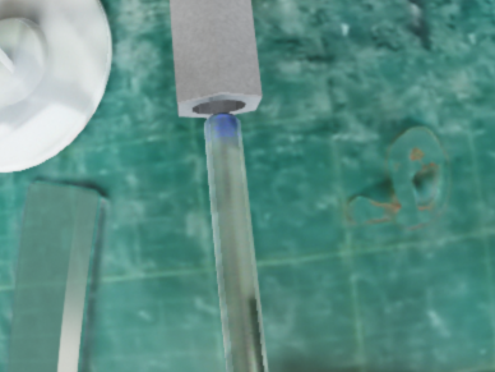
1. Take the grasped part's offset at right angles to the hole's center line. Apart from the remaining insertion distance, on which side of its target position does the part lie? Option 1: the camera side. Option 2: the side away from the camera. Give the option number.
1
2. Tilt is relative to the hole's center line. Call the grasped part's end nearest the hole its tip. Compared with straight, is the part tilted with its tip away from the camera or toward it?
It's tilted with its tip away from the camera.
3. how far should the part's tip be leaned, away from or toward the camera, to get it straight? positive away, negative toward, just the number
-14°
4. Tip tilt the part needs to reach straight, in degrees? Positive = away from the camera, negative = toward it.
-14°
